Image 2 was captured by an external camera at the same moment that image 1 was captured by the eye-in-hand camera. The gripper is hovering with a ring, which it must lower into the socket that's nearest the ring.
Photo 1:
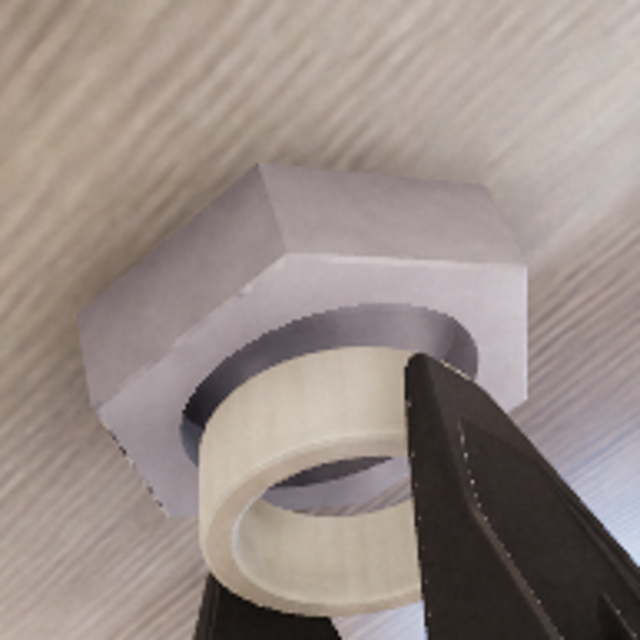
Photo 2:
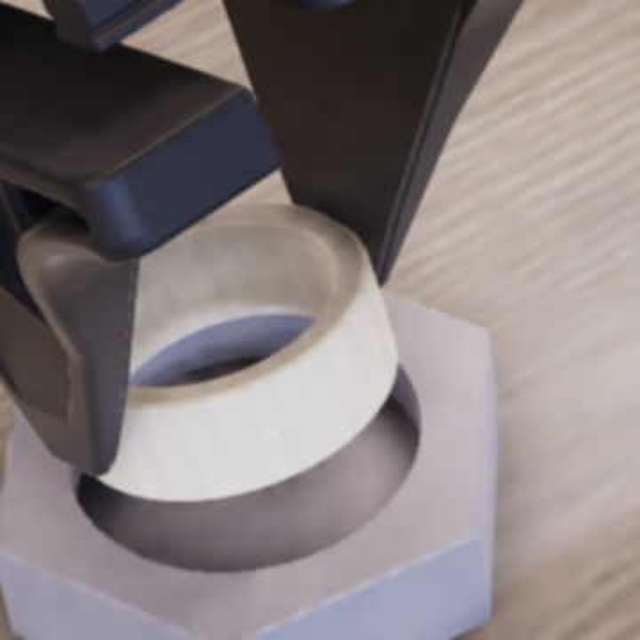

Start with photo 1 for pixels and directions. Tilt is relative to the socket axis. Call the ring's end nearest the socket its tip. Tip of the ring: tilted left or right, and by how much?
Right by 9°
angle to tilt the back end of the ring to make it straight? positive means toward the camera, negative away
-10°
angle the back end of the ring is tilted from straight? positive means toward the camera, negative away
+10°
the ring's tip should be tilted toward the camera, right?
yes
